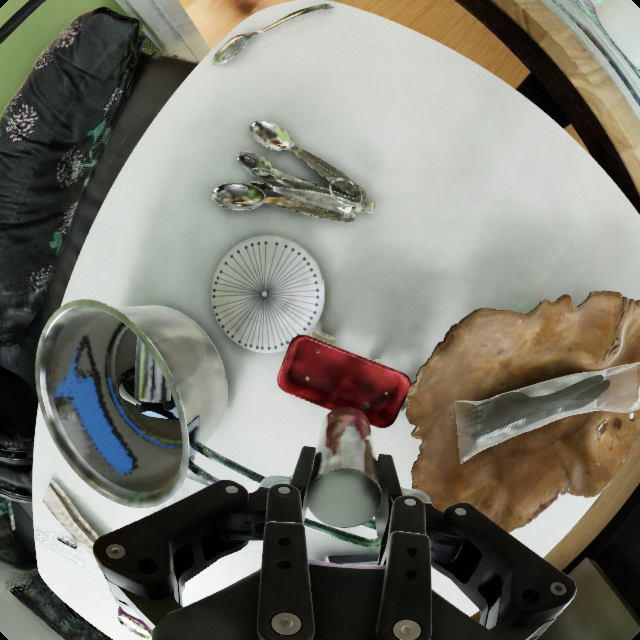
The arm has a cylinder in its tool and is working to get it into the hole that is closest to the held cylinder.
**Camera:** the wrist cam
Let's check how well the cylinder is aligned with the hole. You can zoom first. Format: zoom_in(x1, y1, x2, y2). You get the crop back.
zoom_in(200, 290, 490, 580)
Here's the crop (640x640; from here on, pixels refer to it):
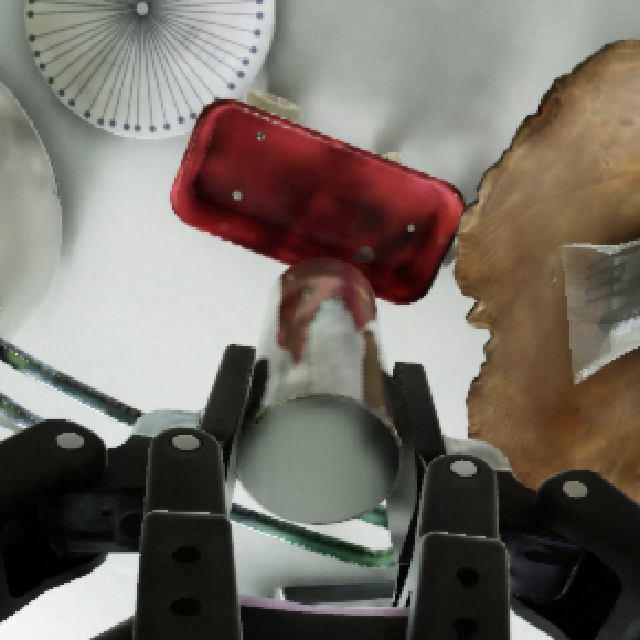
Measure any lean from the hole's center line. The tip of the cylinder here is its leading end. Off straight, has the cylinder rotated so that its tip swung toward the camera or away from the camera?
Away from the camera
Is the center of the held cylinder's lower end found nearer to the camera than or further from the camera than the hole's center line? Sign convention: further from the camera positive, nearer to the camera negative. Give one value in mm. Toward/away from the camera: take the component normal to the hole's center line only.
20.0
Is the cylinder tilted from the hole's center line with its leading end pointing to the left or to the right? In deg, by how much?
0 deg
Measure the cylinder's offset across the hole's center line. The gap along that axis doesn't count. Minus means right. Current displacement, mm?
-2.0 mm
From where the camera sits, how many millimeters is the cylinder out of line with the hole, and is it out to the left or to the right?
2.0 mm, to the right
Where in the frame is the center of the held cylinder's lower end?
(321, 307)
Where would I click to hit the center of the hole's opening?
(317, 207)
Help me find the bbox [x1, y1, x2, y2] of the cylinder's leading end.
[267, 257, 375, 355]
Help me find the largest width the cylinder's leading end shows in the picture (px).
109
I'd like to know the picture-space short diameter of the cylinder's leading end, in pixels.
98
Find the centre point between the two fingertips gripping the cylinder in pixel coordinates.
(320, 388)
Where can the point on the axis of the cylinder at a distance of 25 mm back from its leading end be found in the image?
(321, 343)
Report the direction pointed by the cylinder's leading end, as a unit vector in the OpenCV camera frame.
[0.08, -0.04, 1.00]
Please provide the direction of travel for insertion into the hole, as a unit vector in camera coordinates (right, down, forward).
[0.09, -0.09, 0.99]
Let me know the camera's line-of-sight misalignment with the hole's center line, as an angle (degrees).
17
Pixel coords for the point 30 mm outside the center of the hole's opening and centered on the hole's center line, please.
(316, 236)
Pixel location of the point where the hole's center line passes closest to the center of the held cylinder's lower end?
(316, 245)
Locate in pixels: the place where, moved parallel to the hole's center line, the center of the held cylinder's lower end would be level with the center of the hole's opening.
(322, 262)
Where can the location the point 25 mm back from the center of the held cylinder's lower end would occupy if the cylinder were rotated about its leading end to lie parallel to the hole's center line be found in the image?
(320, 347)
